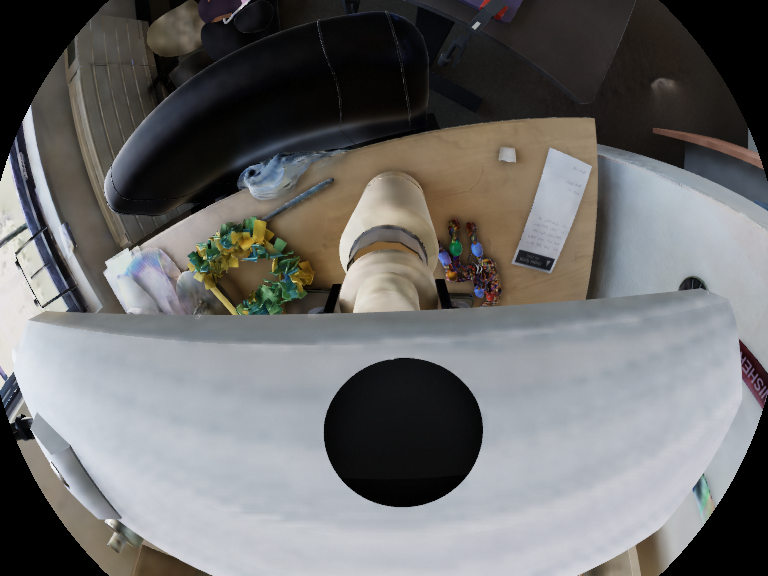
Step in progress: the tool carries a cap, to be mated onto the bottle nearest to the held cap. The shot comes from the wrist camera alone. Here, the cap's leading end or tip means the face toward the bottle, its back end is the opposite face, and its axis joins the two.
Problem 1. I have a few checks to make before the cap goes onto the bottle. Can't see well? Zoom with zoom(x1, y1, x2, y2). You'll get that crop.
zoom(310, 190, 480, 360)
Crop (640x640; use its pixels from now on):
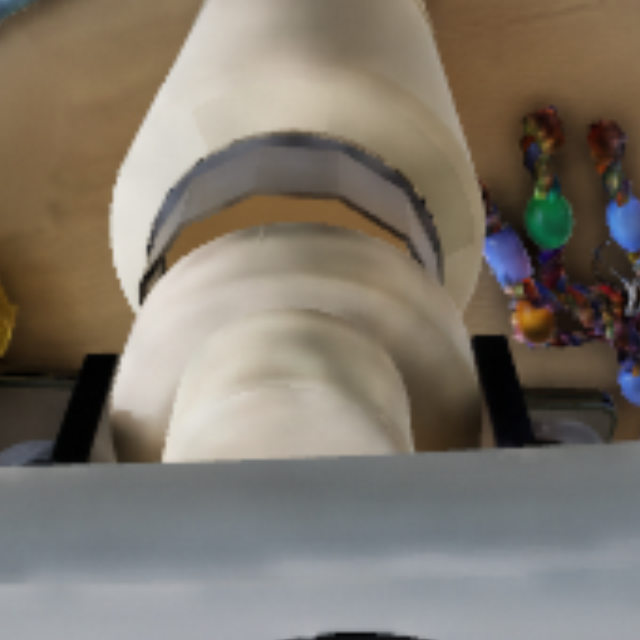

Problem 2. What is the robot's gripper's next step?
Shift the cap 3 mm to the left and 7 mm toward the viewer. Then push it straight on.
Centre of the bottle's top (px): [289, 330]
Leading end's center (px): [299, 377]
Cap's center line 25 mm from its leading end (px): [295, 452]
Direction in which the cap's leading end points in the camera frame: [0.04, -0.54, 0.84]
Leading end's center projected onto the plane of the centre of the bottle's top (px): [300, 360]
